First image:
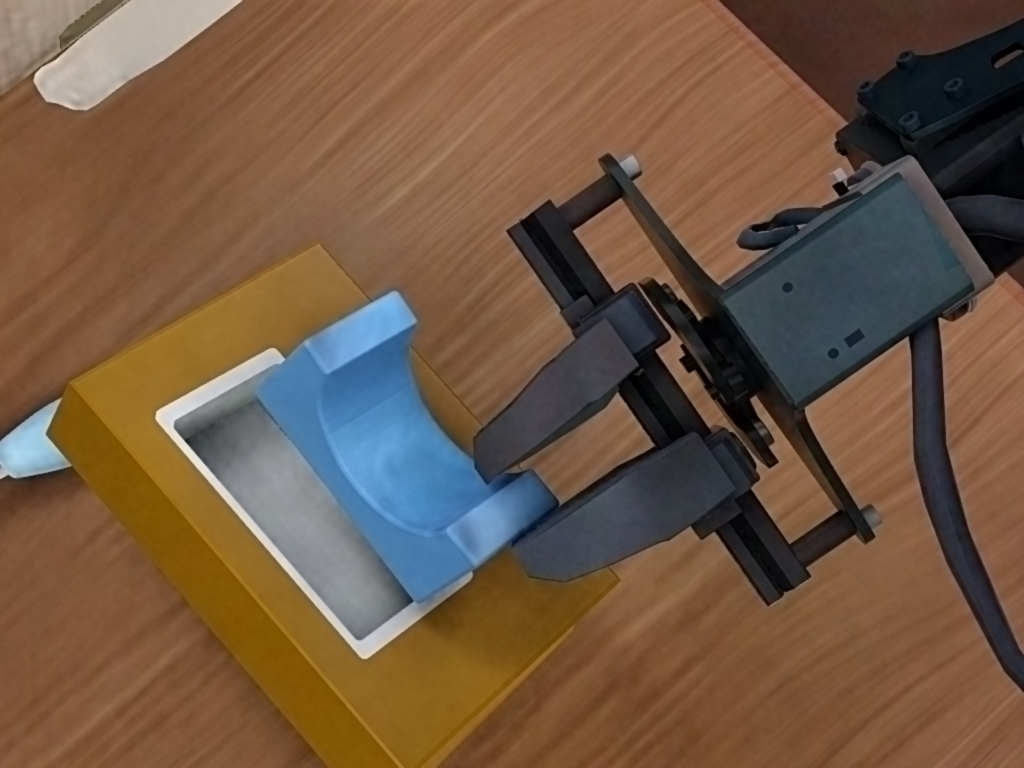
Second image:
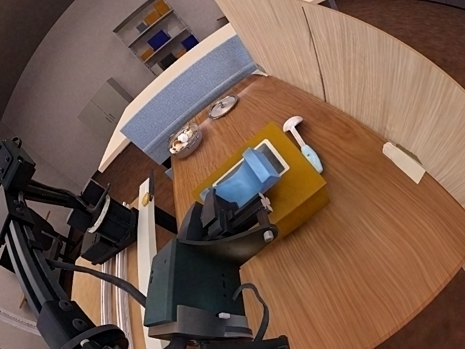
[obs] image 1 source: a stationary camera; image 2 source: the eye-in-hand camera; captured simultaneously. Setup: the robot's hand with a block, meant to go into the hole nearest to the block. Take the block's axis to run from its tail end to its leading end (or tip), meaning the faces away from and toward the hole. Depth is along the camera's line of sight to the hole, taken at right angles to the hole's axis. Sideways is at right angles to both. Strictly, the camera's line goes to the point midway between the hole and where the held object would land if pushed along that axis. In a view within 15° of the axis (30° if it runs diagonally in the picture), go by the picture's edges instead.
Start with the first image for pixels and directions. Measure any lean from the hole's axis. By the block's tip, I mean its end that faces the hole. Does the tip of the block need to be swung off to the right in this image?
Yes.
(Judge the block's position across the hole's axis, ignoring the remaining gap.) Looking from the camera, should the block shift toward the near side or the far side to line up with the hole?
Near side
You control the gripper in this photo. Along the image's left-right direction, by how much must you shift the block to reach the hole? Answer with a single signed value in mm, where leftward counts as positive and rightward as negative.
+7.4 mm
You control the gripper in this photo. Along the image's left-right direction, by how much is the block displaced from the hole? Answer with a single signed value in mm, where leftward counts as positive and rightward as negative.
-7.4 mm
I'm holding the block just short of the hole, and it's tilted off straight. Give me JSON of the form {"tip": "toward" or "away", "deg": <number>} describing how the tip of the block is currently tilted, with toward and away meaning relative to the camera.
{"tip": "away", "deg": 3}
